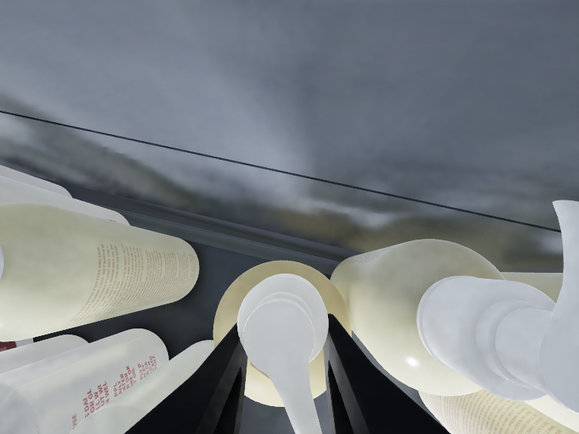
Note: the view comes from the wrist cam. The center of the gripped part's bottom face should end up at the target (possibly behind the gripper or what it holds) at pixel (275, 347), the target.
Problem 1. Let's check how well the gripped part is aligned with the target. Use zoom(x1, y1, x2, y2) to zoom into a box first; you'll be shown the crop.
zoom(160, 204, 390, 434)
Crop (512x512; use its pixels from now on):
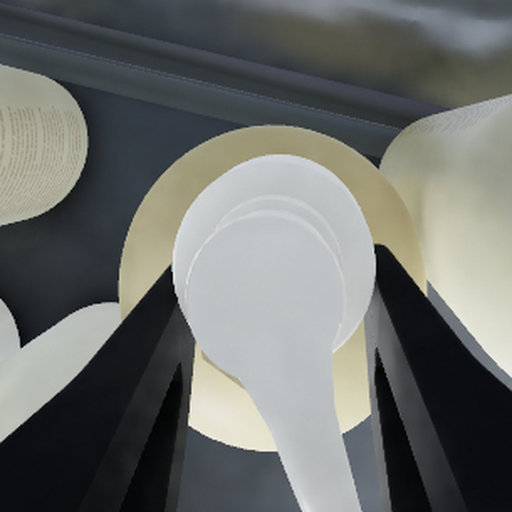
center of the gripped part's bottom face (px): (279, 242)
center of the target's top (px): (258, 319)
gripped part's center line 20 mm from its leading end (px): (273, 265)
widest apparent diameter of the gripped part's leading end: 180 px
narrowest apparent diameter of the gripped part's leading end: 172 px
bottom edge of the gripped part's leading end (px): (279, 334)
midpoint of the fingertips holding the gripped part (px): (279, 280)
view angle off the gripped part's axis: 9°
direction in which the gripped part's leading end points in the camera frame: [0.03, 0.16, 0.99]
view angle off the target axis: 14°
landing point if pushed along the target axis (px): (282, 234)

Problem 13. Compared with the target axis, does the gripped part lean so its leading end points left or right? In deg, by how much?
left, 1°

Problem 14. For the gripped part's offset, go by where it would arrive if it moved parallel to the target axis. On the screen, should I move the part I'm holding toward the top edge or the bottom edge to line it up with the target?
bottom

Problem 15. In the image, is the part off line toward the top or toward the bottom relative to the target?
Toward the top

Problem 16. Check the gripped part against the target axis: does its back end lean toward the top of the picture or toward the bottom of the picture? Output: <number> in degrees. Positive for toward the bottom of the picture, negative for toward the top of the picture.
1
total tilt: 1°
